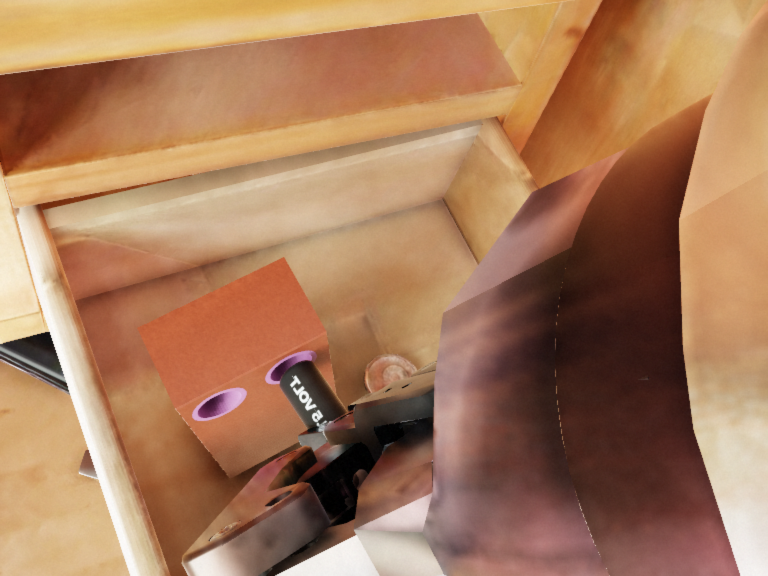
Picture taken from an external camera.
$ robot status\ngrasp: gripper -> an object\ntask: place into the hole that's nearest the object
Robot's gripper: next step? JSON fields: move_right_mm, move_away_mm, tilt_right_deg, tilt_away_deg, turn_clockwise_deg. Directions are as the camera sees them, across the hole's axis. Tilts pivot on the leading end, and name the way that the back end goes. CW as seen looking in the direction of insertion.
{"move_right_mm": -0.3, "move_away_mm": -0.1, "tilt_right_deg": -6, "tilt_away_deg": 2, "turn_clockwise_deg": 0}
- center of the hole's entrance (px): [291, 367]
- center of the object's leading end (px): [295, 372]
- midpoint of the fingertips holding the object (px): [348, 446]
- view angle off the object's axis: 69°
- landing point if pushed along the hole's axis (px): [292, 367]
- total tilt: 7°
